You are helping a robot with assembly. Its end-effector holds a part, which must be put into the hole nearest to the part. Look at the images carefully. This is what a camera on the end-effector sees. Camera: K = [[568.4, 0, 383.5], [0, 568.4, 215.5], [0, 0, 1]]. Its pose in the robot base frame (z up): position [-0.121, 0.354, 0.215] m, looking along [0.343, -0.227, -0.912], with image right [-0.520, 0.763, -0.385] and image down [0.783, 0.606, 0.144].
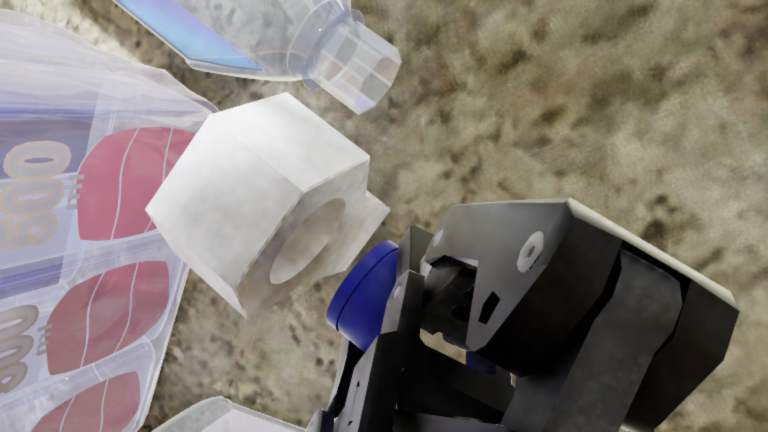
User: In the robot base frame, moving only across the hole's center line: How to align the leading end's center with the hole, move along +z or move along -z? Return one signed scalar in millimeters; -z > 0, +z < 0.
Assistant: -4.8

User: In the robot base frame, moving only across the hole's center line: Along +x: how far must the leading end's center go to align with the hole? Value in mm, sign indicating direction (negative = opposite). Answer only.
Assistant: -1.8

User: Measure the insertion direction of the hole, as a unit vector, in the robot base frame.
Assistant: [0.00, -1.00, 0.00]

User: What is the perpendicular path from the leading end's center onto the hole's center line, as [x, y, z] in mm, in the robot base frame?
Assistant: [-1.8, 0.0, 4.8]

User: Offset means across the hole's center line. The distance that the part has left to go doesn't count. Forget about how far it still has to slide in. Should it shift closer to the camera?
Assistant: Yes

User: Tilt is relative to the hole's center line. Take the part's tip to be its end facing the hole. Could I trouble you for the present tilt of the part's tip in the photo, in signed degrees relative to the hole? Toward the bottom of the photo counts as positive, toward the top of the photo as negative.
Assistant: +2°

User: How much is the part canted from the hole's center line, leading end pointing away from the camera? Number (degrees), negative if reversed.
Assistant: 5

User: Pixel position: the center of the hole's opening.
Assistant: [309, 241]

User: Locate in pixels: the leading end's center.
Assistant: [361, 282]

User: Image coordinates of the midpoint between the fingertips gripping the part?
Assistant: [402, 294]

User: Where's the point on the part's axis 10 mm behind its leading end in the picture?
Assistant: [386, 301]

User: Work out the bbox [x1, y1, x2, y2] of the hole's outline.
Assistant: [269, 197, 345, 284]

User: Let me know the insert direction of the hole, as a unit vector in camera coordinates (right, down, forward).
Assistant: [-0.76, -0.61, 0.23]

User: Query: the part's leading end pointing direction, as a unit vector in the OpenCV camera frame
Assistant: [-0.77, -0.56, 0.30]

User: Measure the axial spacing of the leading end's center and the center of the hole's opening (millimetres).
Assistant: 19.6 mm

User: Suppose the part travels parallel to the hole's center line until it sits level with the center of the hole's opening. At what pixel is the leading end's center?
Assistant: [314, 242]
